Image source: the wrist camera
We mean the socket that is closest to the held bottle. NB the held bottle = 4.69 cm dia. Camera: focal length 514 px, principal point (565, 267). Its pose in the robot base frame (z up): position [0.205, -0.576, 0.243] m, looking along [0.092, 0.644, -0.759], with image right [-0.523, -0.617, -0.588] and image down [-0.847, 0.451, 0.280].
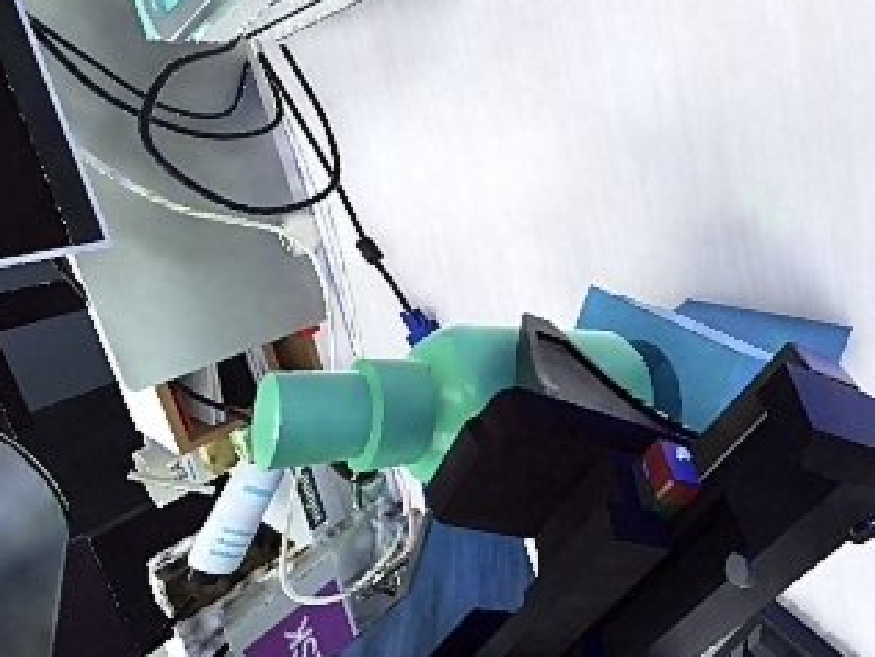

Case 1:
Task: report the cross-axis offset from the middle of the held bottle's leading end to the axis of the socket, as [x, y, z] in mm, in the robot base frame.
[-2.4, 1.1, 1.7]

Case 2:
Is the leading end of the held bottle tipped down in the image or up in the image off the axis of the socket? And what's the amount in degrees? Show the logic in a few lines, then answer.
Leading end at (604, 395)
50 mm back along its center line: (492, 403)
If it were straight, that would be at (486, 375)
The difference has a component of 26.7 px down in the image
At about 3.35 px/mm, that's 26.7 / 3.35 = 8.0 mm
Its tail end leans asin(8.0 / 50) = 9° that way, so its leading end points up in the image
Final answer: up, 9 deg

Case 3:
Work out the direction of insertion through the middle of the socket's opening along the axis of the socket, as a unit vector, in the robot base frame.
[-0.58, 0.00, -0.81]

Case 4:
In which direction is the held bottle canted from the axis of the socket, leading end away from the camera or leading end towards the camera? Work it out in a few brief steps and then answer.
If it were straight, the held bottle would be seen about 48° from end-on
It's seen about 42° from end-on
Its tail end leans 48 - 42 = 6° towards the camera, so its leading end points away from the camera
Final answer: away
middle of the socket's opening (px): (626, 407)
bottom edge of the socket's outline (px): (617, 481)
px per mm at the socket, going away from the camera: 1.9
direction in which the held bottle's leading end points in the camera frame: [0.72, 0.12, 0.68]
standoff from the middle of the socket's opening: 12.1 mm
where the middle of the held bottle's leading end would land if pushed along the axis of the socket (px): (627, 399)
